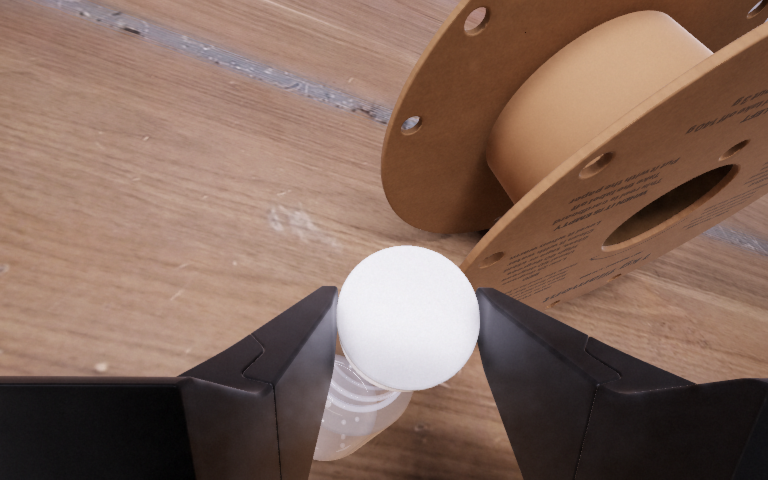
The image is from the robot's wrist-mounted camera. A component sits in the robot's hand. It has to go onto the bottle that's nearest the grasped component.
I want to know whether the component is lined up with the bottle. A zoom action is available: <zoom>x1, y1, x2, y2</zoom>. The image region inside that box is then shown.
<zoom>280, 230, 500, 450</zoom>
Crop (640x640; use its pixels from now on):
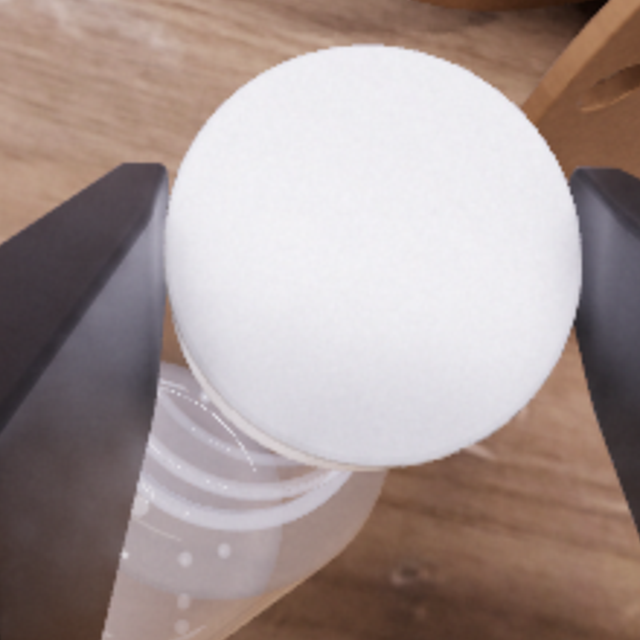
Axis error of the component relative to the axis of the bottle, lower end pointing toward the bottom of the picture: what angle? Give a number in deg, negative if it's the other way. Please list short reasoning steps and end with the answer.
Lower end at [354, 274]
10 mm back along its center line: [365, 258]
If it were straight, that would be at [389, 230]
The difference has a component of 27.3 px toward the bottom of the picture
At about 9.88 px/mm, that's 27.3 / 9.88 = 2.8 mm
Its back end leans asin(2.8 / 10) = 16° that way, so its lower end points toward the top of the picture
So: -16
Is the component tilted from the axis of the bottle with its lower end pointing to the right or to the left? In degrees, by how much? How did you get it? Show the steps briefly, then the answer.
Lower end at [354, 274]
10 mm back along its center line: [365, 258]
If it were straight, that would be at [389, 230]
The difference has a component of 23.0 px to the left
At about 10.31 px/mm, that's 23.0 / 10.31 = 2.2 mm
Its back end leans asin(2.2 / 10) = 13° that way, so its lower end points to the right
So: 13° right
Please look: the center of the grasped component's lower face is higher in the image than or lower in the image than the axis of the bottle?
Higher
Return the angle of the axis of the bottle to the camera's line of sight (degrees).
28
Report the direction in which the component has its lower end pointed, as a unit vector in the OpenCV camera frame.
[-0.06, 0.34, 0.94]
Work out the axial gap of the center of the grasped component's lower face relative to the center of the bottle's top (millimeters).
8.5
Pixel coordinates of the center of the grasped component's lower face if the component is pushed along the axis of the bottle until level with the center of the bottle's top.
[327, 308]
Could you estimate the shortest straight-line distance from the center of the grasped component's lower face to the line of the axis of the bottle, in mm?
5.8
